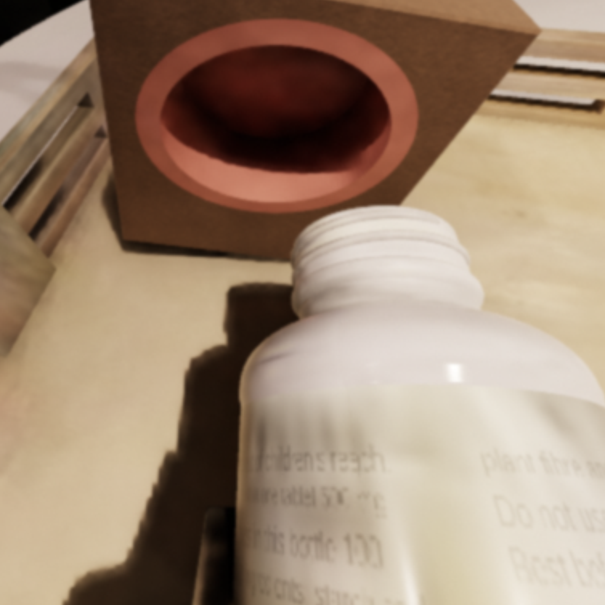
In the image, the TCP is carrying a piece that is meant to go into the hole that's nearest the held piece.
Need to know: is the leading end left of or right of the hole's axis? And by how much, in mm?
right, 20 mm
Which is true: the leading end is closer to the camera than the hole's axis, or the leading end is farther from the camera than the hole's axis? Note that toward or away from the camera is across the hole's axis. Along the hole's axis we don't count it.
farther
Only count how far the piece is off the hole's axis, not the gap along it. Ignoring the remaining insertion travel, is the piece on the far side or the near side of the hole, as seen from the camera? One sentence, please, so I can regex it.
It is on the far side.
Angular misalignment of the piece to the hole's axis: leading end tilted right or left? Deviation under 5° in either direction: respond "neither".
neither
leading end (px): (371, 246)
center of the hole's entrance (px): (273, 139)
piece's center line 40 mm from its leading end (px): (424, 505)
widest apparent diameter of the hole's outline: 231 px
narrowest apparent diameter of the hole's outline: 156 px
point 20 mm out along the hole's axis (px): (273, 210)
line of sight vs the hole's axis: 48°
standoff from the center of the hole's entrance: 22 mm
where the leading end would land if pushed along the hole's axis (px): (355, 167)
